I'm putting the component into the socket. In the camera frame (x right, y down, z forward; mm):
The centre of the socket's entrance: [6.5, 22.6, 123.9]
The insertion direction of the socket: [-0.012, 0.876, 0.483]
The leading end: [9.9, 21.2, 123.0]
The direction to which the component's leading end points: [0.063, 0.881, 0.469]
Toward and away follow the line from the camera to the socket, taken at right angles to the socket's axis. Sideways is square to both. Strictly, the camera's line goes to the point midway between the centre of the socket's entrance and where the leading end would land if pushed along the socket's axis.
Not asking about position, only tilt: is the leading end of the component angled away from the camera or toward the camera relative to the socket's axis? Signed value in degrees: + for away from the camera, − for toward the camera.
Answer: -0.4

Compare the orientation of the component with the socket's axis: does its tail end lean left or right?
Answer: left

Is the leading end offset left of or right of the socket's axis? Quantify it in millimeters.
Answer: right, 3.4 mm
